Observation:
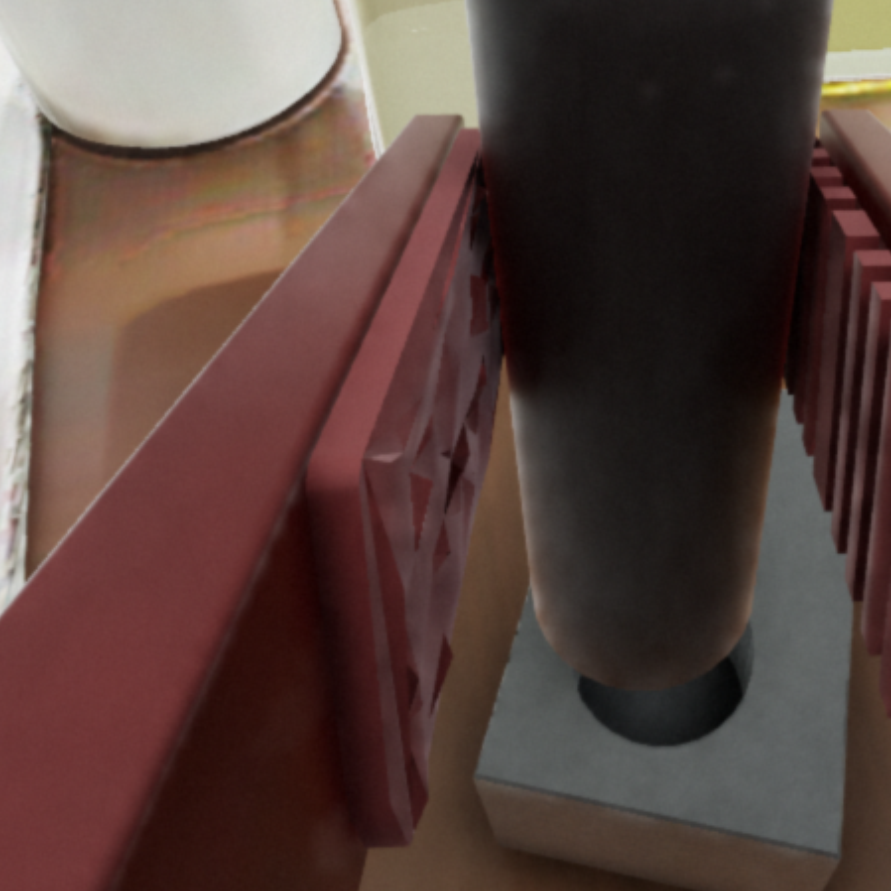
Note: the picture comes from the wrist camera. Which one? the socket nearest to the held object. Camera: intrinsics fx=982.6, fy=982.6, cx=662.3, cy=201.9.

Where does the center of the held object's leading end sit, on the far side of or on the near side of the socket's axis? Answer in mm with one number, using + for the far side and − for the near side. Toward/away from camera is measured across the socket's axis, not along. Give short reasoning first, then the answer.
Lower end at [643, 588], socket at [661, 645]
Gap along the axis ≈ 27.5 mm
Pushed straight in, it lands at [642, 685]
Its miss has a component of 40.7 px to the near side
Scale that way ≈ 8.14 px/mm
Offset = 40.7 / 8.14 = 5.0 mm
=> -5.0
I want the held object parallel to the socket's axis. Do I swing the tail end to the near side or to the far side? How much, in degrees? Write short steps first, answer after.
If it were straight, the held object would be seen about 24° from end-on
It's seen about 31° from end-on
Its tail end leans 31 - 24 = 7° to the far side, so its lower end points to the near side
=> near side, 7 degrees
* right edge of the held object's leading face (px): [753, 591]
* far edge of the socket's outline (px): [663, 556]
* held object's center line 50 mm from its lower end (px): [647, 218]
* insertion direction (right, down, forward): [-0.02, 0.72, 0.70]
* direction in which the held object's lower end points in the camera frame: [-0.02, 0.79, 0.61]
